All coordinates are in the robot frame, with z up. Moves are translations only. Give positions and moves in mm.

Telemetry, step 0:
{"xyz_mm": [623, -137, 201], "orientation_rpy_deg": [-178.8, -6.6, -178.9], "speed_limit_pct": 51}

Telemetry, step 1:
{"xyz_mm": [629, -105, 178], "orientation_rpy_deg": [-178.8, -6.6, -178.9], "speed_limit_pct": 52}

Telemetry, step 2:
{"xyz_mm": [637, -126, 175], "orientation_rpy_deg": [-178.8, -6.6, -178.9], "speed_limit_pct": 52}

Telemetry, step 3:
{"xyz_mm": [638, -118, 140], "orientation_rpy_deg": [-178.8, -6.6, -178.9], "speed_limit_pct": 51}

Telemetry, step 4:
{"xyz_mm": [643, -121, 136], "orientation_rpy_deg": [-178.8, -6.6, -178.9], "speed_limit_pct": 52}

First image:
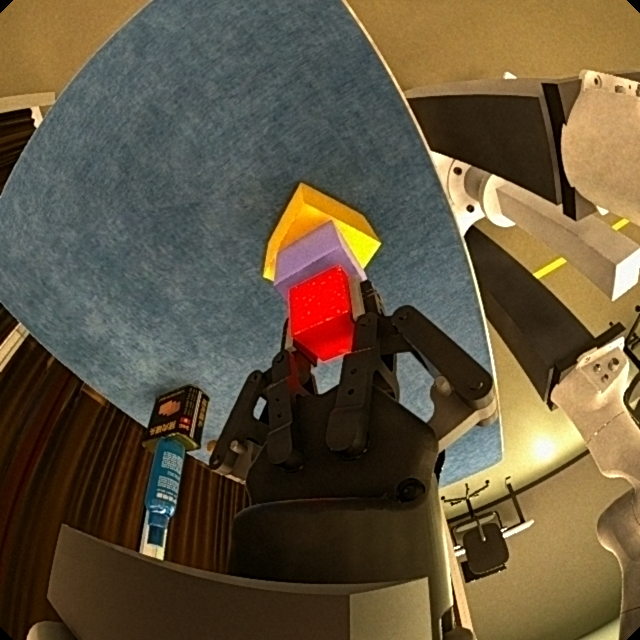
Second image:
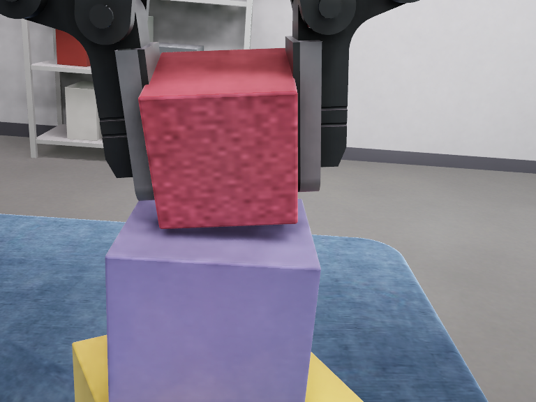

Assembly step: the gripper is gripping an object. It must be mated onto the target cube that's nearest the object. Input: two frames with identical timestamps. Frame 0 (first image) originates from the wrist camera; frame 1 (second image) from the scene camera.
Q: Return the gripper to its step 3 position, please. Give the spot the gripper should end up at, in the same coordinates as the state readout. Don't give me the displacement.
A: [638, -118, 140]
